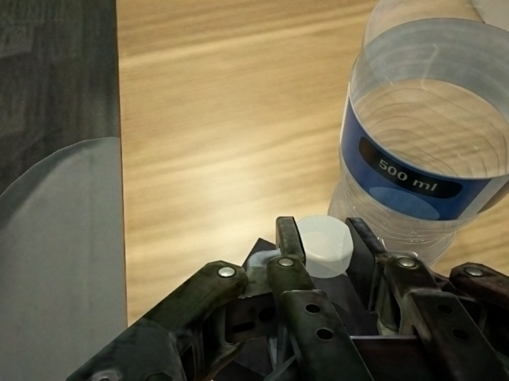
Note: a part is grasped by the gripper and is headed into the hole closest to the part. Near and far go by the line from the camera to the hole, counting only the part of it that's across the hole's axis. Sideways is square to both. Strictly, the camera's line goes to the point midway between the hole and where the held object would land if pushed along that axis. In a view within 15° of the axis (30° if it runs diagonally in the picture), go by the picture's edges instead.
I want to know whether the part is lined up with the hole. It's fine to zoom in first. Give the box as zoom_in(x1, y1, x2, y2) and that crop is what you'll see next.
zoom_in(160, 151, 390, 381)
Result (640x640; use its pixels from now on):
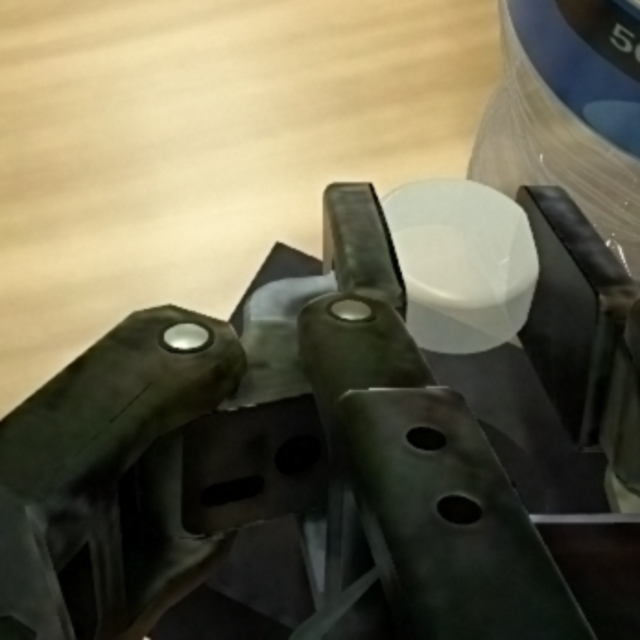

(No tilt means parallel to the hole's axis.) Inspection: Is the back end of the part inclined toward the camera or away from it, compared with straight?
The back end is inclined 13° toward the camera.

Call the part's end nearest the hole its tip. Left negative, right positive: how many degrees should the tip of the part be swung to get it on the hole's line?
-8°

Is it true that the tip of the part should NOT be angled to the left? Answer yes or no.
no

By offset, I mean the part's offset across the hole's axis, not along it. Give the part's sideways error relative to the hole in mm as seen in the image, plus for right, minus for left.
-15.8 mm
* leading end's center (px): (445, 285)
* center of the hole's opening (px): (469, 474)
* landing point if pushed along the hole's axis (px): (376, 438)
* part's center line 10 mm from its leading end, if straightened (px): (468, 234)
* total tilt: 15 degrees
